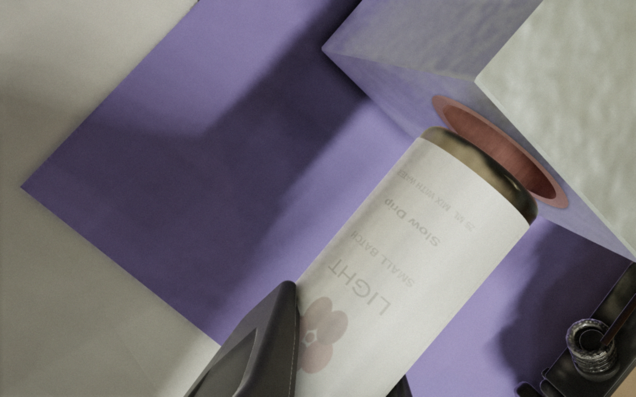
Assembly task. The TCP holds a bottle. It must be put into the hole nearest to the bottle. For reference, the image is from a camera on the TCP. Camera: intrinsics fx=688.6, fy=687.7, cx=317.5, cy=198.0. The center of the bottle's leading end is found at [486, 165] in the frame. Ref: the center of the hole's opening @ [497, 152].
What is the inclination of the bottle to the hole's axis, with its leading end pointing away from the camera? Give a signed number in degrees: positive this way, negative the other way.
-1
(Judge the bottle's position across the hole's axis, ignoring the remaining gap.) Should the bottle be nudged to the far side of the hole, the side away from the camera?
Yes
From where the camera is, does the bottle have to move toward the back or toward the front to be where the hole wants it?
back
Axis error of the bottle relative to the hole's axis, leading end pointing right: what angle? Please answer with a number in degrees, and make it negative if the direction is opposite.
-1
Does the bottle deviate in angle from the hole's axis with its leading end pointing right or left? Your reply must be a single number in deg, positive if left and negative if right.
+1
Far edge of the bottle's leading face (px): [479, 173]
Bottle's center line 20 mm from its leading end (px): [409, 256]
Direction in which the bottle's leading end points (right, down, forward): [0.64, -0.77, -0.03]
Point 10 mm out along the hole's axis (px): [460, 195]
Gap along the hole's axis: 4.0 mm
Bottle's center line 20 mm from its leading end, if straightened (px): [408, 255]
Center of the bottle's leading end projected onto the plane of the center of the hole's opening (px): [502, 147]
